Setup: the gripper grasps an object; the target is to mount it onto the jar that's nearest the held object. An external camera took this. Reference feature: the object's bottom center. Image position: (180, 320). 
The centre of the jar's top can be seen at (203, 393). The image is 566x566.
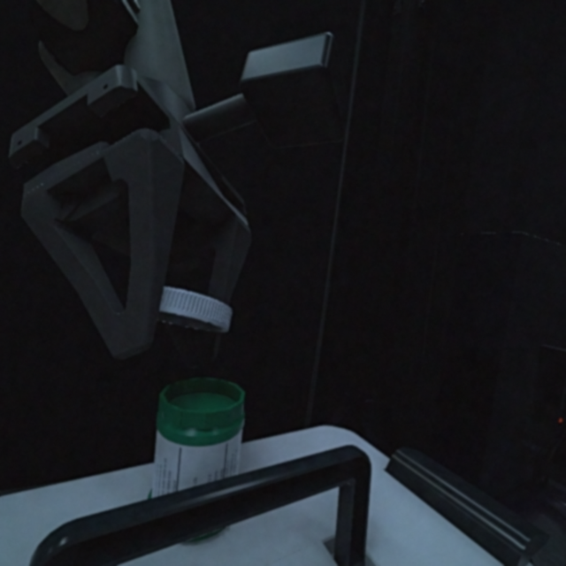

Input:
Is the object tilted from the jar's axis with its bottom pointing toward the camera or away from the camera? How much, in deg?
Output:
18.9° toward
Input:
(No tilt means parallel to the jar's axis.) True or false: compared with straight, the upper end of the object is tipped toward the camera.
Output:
False
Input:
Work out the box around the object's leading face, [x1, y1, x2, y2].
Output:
[129, 307, 228, 331]
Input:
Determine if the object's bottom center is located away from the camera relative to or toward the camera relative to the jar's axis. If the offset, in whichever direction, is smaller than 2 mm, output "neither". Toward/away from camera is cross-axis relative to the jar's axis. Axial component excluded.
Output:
away
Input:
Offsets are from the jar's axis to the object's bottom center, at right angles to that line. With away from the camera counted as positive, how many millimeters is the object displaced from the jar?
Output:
5 mm
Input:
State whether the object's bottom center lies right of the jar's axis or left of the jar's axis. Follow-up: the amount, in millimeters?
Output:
12 mm left
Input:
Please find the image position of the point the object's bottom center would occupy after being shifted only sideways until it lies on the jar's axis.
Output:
(210, 324)
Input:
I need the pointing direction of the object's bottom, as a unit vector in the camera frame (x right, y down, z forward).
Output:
[-0.18, 0.94, -0.29]
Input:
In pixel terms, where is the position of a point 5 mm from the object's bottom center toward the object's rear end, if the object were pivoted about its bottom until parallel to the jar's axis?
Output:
(181, 309)
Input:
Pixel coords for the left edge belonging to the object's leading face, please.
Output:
(130, 309)
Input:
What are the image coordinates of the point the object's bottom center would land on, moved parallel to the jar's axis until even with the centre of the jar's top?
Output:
(174, 388)
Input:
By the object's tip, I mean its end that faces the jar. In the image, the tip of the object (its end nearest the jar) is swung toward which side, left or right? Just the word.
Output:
left
